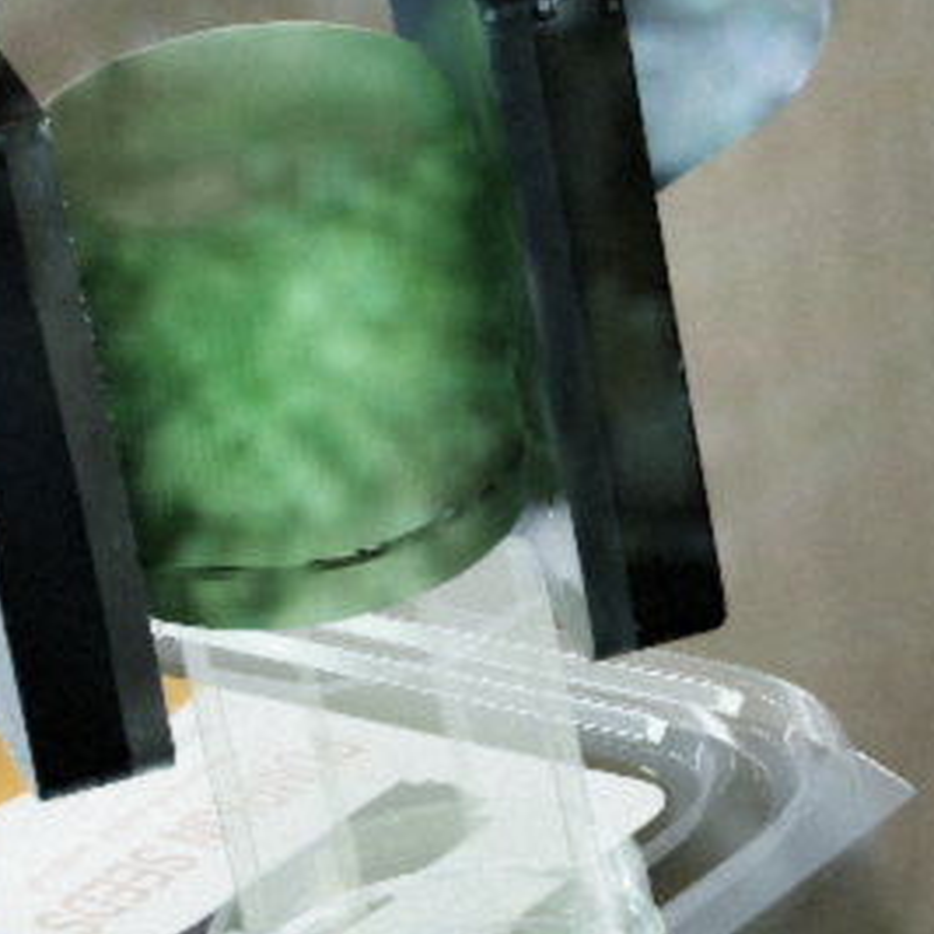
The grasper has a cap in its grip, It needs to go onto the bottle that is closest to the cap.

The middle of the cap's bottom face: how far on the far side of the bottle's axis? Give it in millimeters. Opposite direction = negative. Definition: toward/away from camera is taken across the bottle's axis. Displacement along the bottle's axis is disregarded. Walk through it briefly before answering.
Bottom at (300, 504), bottle at (361, 607)
Gap along the axis ≈ 4.6 mm
Pushed straight on, it lands at (317, 583)
Its miss has a component of 33.3 px to the far side
Scale that way ≈ 7.71 px/mm
Offset = 33.3 / 7.71 = 4.3 mm
So: 4.3
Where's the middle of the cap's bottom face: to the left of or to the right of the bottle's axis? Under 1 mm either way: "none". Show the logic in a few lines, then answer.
Bottom at (300, 504), bottle at (361, 607)
Gap along the axis ≈ 4.6 mm
Pushed straight on, it lands at (317, 583)
Its miss has a component of 37.3 px left
Scale that way ≈ 18.97 px/mm
Offset = 37.3 / 18.97 = 2.0 mm
So: left
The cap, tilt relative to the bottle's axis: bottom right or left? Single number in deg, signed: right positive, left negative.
-2
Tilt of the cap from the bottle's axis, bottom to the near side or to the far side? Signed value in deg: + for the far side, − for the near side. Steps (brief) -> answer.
Bottom at (300, 504)
20 mm back along its center line: (245, 176)
If it were straight, that would be at (225, 158)
The difference has a component of 18.4 px to the near side
At about 6.81 px/mm, that's 18.4 / 6.81 = 2.7 mm
Its upper end leans asin(2.7 / 20) = 8° that way, so its bottom points to the far side
So: 8
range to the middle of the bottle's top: 38.4 cm
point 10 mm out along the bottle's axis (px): (324, 436)
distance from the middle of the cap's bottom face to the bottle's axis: 4.7 mm
